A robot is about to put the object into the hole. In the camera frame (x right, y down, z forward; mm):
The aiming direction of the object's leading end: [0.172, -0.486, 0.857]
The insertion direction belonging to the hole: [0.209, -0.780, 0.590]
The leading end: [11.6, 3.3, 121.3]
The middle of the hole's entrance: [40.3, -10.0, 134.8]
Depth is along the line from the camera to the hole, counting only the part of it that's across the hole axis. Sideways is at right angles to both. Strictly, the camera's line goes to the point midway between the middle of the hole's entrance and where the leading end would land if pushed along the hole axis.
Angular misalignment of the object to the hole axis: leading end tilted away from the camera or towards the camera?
away
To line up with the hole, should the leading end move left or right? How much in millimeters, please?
right, 23.8 mm
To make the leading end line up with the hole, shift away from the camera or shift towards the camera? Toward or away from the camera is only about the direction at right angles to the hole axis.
away
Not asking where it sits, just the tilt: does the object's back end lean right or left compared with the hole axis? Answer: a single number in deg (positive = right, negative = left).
3
